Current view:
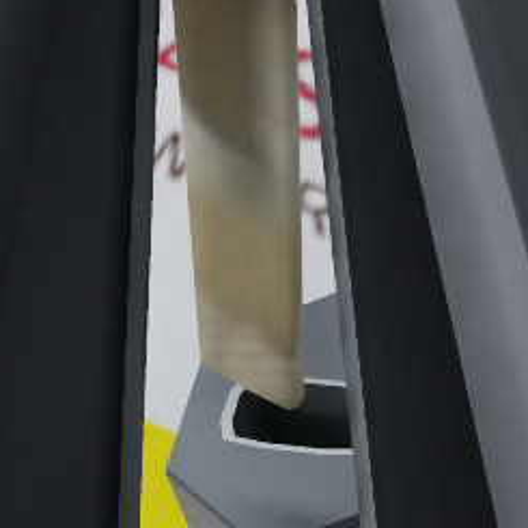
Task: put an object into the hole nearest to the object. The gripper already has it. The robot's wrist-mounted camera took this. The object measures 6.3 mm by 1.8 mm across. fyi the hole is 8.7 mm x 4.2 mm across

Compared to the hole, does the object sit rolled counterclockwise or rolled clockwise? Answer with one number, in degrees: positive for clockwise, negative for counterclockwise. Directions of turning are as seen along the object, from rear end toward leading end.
15

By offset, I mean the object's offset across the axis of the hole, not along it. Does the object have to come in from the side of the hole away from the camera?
No

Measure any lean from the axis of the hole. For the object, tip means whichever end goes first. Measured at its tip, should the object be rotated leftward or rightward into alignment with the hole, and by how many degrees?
Rightward, 9°

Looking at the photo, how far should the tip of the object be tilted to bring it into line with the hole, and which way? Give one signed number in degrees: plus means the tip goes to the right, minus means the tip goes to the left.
9°

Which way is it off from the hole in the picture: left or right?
Left

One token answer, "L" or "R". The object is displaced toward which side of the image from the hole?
L

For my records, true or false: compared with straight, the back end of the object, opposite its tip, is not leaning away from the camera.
True

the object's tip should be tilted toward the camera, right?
yes
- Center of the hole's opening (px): (303, 414)
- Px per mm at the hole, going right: 16.8
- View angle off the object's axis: 27°
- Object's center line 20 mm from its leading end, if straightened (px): (160, 133)
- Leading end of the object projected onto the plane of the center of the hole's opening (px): (302, 507)
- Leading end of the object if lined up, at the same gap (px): (254, 281)
